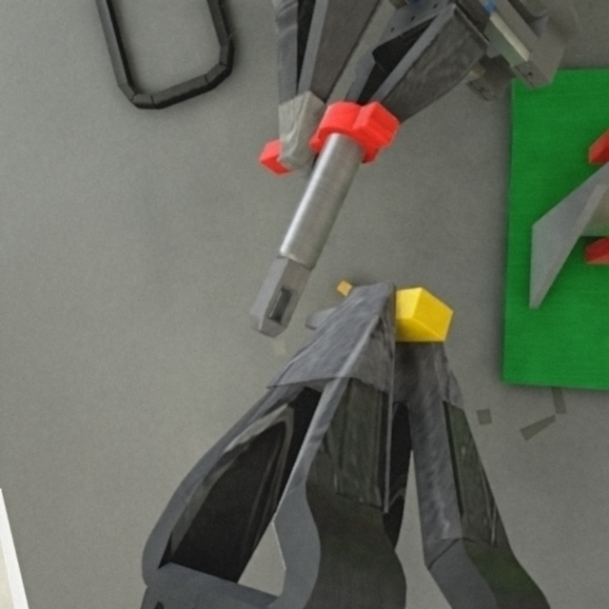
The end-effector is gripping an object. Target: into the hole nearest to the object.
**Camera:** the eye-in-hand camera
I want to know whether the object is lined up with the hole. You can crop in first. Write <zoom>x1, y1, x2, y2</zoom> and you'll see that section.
<zoom>250, 270, 360, 380</zoom>
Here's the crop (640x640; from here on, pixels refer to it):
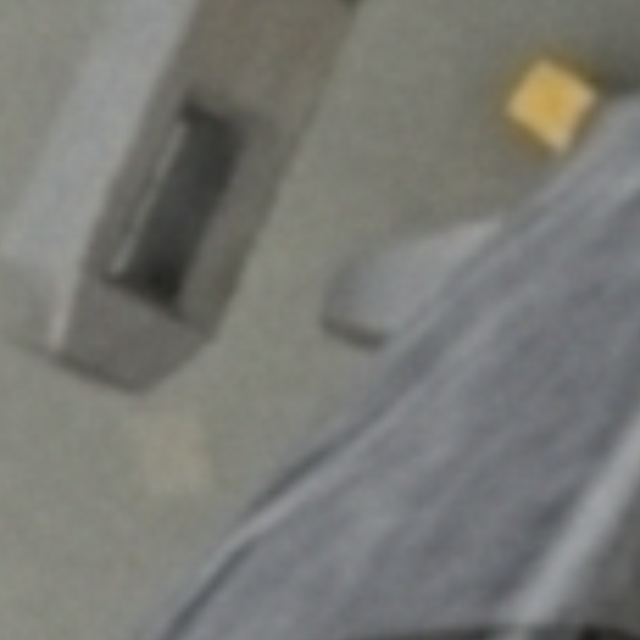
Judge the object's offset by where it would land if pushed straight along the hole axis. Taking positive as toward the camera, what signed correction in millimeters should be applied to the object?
+8.0 mm
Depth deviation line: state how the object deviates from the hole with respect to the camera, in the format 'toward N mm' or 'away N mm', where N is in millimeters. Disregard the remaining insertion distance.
away 8.0 mm
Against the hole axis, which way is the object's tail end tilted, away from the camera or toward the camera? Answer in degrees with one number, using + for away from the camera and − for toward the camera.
+3
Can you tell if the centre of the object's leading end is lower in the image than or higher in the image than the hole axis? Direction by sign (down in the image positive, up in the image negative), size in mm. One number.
+3.8
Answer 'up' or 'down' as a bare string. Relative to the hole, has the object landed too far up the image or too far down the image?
down
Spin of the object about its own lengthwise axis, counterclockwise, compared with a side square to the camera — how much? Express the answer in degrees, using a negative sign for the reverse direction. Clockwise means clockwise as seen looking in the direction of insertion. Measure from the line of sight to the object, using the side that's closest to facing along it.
-29
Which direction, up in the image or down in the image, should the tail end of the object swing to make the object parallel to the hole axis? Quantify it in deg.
Down, 8°
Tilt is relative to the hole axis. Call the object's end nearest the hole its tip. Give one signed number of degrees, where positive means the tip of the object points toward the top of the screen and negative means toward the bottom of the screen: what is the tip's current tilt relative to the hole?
-8
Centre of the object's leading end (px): [346, 303]
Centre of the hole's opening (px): [191, 201]
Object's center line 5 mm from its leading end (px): [405, 300]
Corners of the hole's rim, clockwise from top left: [196, 91], [266, 131], [186, 311], [114, 274]
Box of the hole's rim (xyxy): [114, 91, 266, 311]
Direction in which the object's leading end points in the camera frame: [-0.57, 0.06, 0.82]
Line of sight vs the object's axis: 36°
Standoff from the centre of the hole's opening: 3.2 mm
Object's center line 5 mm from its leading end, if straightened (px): [400, 313]
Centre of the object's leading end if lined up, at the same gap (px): [223, 206]
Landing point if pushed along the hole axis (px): [313, 297]
